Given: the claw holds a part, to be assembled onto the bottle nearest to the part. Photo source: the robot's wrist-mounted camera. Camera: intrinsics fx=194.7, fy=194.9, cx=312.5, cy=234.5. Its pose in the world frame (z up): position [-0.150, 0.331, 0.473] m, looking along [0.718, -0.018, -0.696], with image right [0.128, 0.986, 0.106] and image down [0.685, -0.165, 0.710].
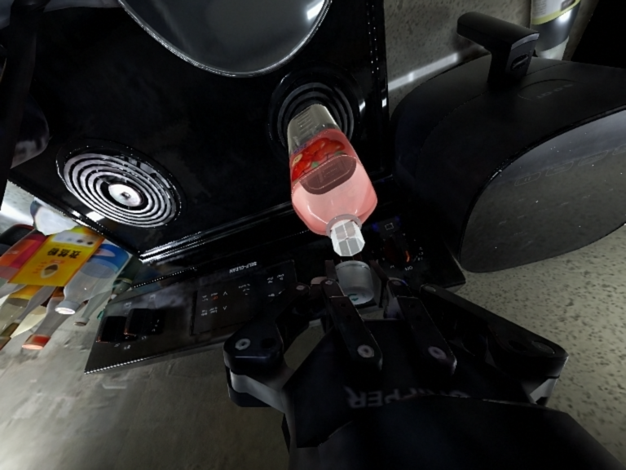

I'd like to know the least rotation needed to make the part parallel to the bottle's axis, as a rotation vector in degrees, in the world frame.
[-6, 0, 0]
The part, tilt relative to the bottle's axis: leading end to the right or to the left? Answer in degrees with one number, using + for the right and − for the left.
6
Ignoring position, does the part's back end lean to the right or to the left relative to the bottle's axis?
Left
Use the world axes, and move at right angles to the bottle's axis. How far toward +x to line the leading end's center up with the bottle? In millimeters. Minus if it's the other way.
-14.8
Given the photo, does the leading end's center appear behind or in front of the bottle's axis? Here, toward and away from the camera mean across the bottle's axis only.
Behind
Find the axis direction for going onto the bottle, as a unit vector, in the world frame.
[0.00, 0.00, -1.00]
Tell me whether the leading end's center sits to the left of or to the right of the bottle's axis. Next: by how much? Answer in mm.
4.5 mm left
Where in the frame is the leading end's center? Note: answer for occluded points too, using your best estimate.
(350, 271)
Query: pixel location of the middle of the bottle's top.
(349, 247)
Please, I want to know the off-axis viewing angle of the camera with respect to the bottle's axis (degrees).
52
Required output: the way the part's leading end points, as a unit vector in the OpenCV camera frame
[0.00, -0.73, 0.69]
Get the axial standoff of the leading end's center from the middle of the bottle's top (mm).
14.0
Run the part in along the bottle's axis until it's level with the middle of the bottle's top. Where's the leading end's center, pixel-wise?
(347, 257)
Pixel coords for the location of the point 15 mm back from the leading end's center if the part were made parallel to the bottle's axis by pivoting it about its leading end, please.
(355, 286)
